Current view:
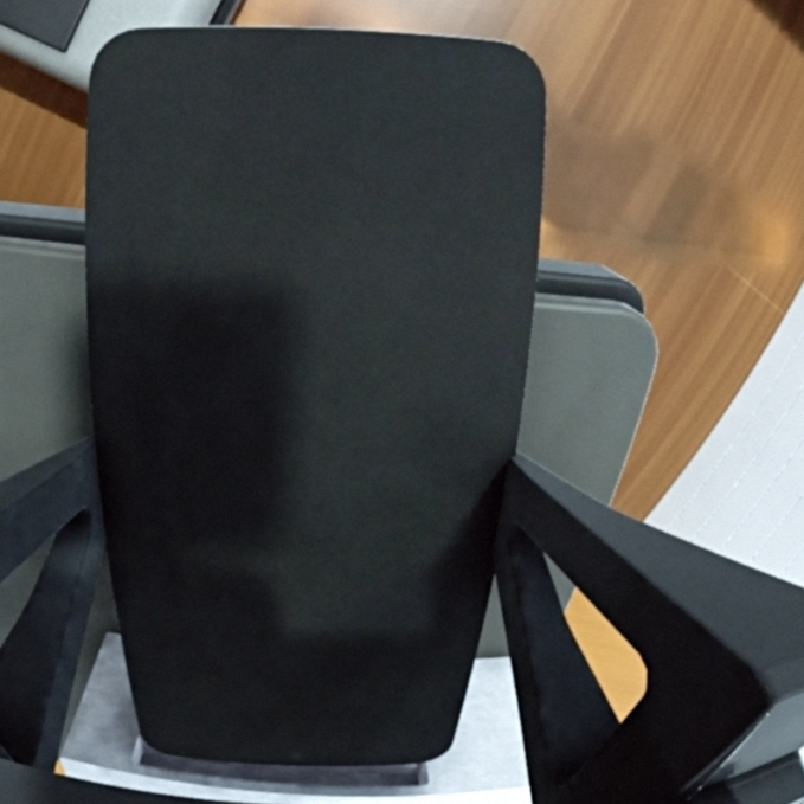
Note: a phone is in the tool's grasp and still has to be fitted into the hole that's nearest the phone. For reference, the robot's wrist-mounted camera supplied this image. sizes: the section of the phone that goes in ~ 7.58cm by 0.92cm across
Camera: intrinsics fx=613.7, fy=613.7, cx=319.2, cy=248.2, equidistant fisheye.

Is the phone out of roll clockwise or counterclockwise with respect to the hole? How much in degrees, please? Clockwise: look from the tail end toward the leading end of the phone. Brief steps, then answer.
Across its leading end, its midline runs from [161, 742] to [430, 751]
Matched to the hole, that would run from [161, 742] to [431, 752]
So it's rolled about 0°
=> 0 degrees
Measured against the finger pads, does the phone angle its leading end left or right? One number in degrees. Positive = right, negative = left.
0
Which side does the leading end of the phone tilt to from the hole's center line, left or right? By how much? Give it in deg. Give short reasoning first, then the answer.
Leading end at [295, 754]
50 mm back along its center line: [300, 618]
If it were straight, that would be at [313, 635]
The difference has a component of 15.7 px left
At about 4.95 px/mm, that's 15.7 / 4.95 = 3.2 mm
Its tail end leans asin(3.2 / 50) = 4° that way, so its leading end points right
=> Right, 4 degrees
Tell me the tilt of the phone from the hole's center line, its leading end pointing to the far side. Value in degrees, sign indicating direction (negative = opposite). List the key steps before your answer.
If it were straight, the phone would be seen about 30° from end-on
It's seen about 36° from end-on
Its tail end leans 36 - 30 = 6° to the far side, so its leading end points to the near side
=> -6
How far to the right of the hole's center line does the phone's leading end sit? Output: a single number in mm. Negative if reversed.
3.2
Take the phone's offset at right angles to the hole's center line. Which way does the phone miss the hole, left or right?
right
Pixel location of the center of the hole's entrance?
[281, 768]
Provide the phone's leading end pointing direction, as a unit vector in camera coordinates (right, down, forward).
[-0.04, 0.99, 0.12]
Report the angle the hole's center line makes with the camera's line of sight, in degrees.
29 degrees
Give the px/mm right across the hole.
3.9
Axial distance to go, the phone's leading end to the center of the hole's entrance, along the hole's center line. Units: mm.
8.0 mm
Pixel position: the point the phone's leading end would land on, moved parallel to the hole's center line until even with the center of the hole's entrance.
[293, 768]
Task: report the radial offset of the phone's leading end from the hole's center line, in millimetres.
3.2 mm
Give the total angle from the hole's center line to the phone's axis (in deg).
6 degrees
